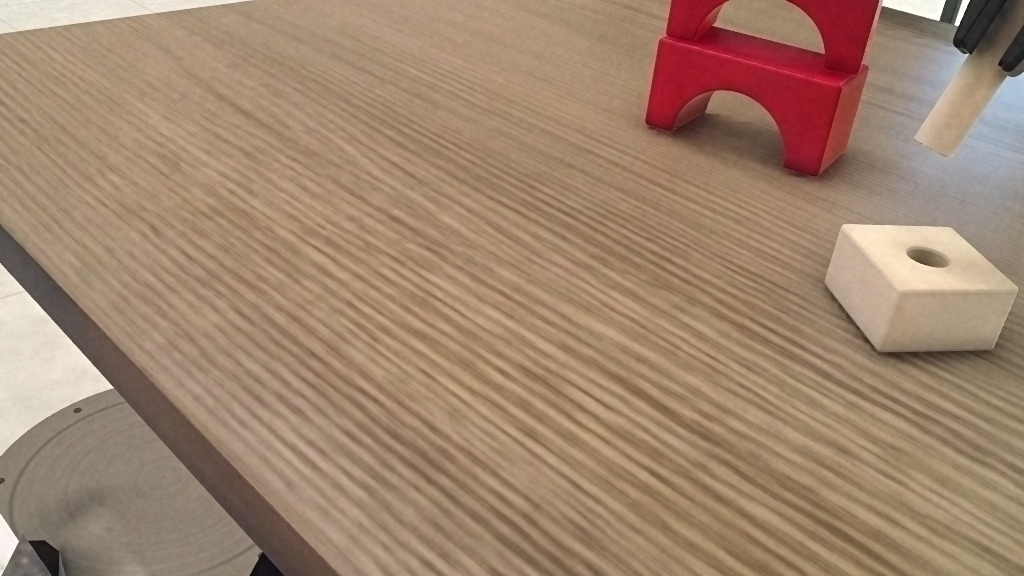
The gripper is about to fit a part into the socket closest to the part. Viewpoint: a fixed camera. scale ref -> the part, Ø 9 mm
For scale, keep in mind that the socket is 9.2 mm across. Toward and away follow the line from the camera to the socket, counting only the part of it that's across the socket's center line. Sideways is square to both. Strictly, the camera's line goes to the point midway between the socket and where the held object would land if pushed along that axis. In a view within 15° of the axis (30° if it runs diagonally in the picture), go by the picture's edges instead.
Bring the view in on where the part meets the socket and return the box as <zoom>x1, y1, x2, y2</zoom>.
<zoom>694, 0, 1024, 330</zoom>
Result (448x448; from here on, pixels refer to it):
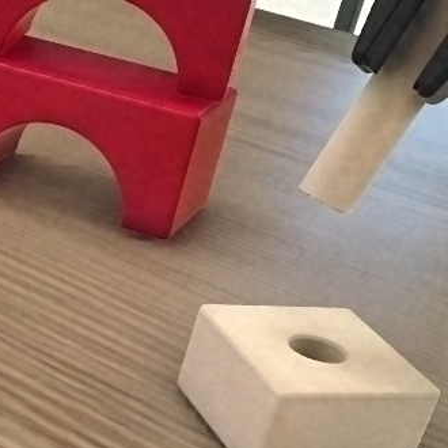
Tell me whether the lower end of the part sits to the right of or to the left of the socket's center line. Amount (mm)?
Left, 6.8 mm
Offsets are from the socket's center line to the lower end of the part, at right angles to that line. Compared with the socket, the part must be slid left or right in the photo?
Right
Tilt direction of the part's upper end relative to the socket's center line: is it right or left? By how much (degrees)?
Right, 14.3°
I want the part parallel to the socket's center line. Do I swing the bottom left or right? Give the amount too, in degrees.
Right, 14.3°
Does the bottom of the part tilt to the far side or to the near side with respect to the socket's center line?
Near side
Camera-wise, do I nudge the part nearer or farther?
nearer
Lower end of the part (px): (322, 202)
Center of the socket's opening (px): (318, 347)
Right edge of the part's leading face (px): (348, 216)
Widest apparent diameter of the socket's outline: 61 px
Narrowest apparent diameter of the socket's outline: 24 px
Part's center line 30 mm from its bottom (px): (437, 30)
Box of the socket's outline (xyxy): [289, 333, 348, 361]
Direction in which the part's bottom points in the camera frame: [-0.42, 0.83, 0.37]
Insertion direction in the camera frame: [-0.09, 0.85, 0.52]
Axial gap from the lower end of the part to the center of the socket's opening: 23.0 mm
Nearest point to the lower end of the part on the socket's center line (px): (364, 220)
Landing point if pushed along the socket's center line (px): (280, 326)
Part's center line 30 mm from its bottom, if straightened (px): (386, 17)
